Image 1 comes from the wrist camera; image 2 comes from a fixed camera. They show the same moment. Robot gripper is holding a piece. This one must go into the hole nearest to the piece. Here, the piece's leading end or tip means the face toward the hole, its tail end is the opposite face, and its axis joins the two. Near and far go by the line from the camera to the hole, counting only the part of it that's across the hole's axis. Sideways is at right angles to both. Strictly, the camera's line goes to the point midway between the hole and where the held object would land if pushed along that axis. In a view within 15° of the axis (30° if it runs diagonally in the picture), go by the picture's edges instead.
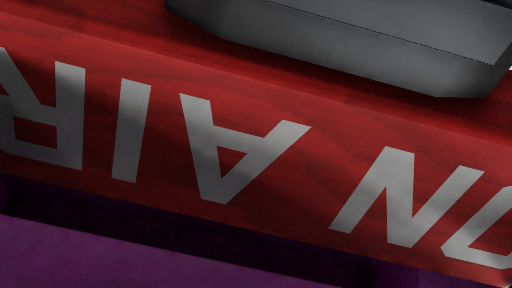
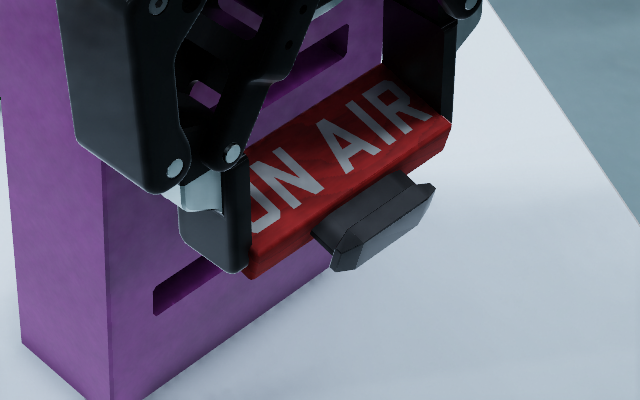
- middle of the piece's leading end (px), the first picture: [260, 198]
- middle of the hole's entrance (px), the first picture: [207, 220]
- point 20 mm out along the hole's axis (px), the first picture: [230, 168]
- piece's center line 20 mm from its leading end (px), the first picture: [306, 101]
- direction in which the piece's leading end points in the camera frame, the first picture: [-0.25, 0.61, 0.75]
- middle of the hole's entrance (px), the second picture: [253, 98]
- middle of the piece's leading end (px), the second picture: [283, 133]
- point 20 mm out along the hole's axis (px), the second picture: [304, 135]
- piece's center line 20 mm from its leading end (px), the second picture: [335, 181]
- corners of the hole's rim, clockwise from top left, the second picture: [150, 145], [349, 21], [346, 56], [151, 179]
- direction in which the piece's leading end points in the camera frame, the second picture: [-0.68, -0.65, 0.33]
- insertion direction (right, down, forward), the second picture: [-0.71, -0.52, 0.47]
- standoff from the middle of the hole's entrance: 17.0 mm
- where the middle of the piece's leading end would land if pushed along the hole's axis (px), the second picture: [239, 101]
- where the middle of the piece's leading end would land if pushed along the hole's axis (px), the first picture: [236, 237]
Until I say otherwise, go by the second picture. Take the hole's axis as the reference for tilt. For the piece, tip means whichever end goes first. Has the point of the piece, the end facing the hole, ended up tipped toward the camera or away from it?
Toward the camera
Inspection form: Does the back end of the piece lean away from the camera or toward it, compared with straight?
The back end leans 8.3° away from the camera.
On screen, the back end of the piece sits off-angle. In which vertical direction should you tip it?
Up
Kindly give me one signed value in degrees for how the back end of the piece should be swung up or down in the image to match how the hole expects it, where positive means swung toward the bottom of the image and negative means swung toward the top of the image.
-6.8°
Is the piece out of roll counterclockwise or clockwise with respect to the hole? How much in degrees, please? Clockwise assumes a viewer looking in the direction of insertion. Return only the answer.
clockwise, 0.2°
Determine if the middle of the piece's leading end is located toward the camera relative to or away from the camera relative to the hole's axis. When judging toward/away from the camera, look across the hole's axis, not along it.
toward
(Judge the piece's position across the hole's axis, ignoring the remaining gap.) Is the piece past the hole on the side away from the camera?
No
